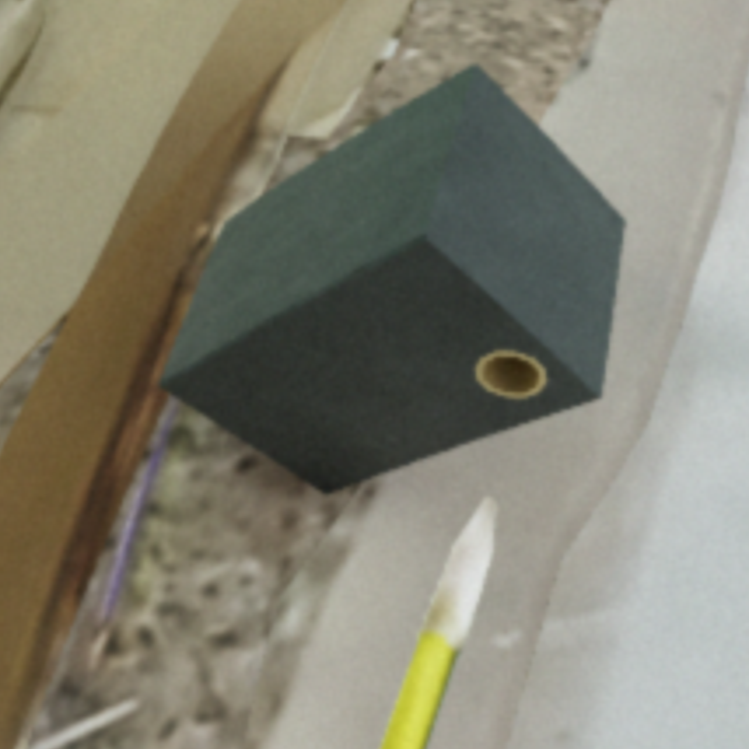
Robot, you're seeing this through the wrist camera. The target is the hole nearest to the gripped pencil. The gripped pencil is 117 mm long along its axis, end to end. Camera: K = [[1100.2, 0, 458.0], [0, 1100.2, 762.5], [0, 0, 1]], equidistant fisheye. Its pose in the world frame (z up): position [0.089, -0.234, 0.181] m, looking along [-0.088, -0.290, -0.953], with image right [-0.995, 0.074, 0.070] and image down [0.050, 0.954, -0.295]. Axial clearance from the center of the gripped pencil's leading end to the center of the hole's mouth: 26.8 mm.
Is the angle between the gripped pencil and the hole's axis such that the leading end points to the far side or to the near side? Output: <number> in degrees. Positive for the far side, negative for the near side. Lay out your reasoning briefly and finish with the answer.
If it were straight, the gripped pencil would be seen about 59° from end-on
It's seen about 58° from end-on
Its back end leans 59 - 58 = 1° to the near side, so its leading end points to the far side
So: 1
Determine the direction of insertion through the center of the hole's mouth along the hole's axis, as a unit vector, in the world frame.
[-0.25, -0.97, 0.00]
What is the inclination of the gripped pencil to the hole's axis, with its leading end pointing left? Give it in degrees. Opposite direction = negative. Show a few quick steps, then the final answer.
Leading end at (490, 501)
30 mm back along its center line: (424, 688)
If it were straight, that would be at (452, 696)
The difference has a component of 29.4 px left
At about 7.71 px/mm, that's 29.4 / 7.71 = 3.8 mm
Its back end leans asin(3.8 / 30) = 7° that way, so its leading end points right
So: -7
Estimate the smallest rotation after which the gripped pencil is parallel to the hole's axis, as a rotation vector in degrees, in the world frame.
[-1, 0, 7]
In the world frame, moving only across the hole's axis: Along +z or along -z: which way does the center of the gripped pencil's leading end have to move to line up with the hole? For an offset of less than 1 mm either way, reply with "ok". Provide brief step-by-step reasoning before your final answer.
Move right ≈ -0.6 mm, along [-0.97, 0.25, 0.00]
Move to the far side ≈ 4.8 mm, along [0.00, 0.00, -1.00]
z: -0.6 × 0.0 + 4.8 × -1.0 = -4.8 mm
So: -z
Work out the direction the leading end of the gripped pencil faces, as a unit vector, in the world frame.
[-0.37, -0.93, -0.01]
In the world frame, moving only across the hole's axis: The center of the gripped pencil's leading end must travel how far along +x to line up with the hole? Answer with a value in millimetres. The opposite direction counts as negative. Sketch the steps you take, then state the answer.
Move right ≈ -0.6 mm, along [-0.97, 0.25, 0.00]
Move to the far side ≈ 4.8 mm, along [0.00, 0.00, -1.00]
x: -0.6 × -0.97 + 4.8 × 0.0 = 0.6 mm
So: 0.6
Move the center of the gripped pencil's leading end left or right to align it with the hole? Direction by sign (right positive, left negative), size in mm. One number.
-0.6
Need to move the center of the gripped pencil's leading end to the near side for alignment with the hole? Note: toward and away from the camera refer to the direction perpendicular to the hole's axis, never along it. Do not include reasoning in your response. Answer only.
No
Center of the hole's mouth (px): (510, 375)
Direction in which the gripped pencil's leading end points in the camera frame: [0.30, -0.90, 0.31]
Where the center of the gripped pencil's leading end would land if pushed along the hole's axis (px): (518, 357)
